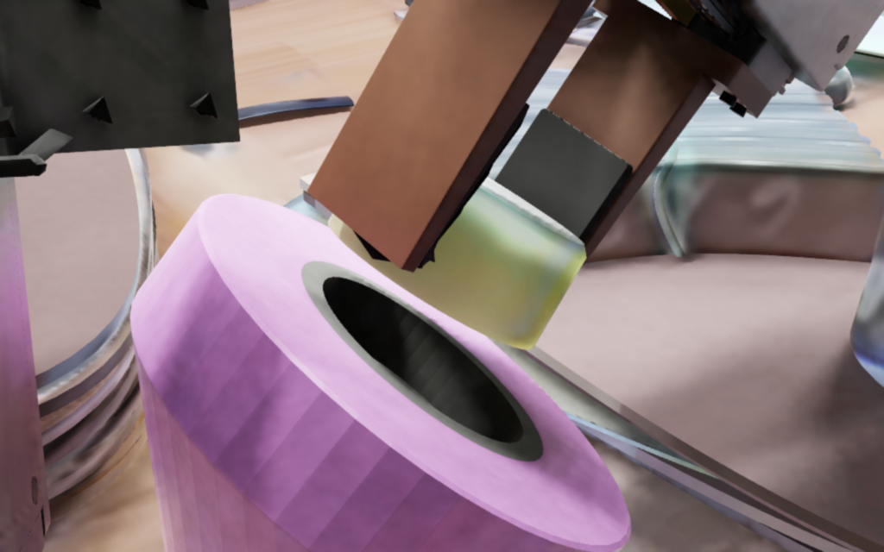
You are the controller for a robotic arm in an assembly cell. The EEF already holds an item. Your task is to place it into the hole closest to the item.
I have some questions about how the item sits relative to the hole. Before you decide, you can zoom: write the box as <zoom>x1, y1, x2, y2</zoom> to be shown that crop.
<zoom>200, 80, 660, 540</zoom>
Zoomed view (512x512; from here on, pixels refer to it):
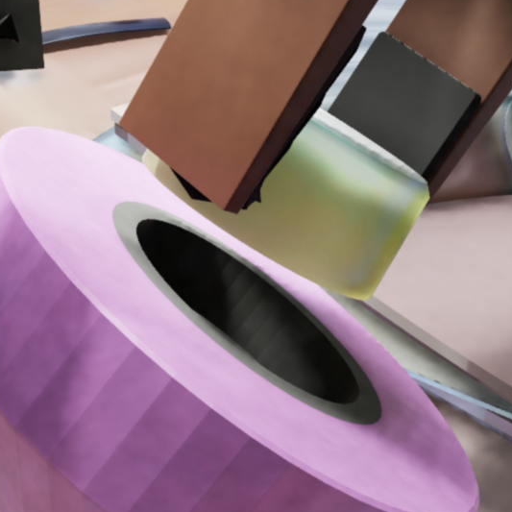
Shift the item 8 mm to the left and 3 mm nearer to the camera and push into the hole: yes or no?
No. That move goes the wrong way. Swing the item's tail end 6° to the right and 3° nearer to the camera, pivoting on its leading end. Move the item 8 mm to the right and 3 mm nearer to the camera. Then slide it straight in.
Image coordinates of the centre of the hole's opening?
[249, 308]
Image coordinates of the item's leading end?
[257, 225]
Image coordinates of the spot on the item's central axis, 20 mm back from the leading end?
[315, 131]
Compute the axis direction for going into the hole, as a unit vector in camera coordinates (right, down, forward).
[-0.61, 0.77, 0.20]
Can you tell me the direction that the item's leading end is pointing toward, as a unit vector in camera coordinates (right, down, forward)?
[-0.52, 0.84, 0.15]
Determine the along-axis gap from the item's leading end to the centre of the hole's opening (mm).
12 mm
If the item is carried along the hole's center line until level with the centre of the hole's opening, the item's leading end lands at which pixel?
[216, 276]
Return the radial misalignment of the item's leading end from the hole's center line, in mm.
9 mm
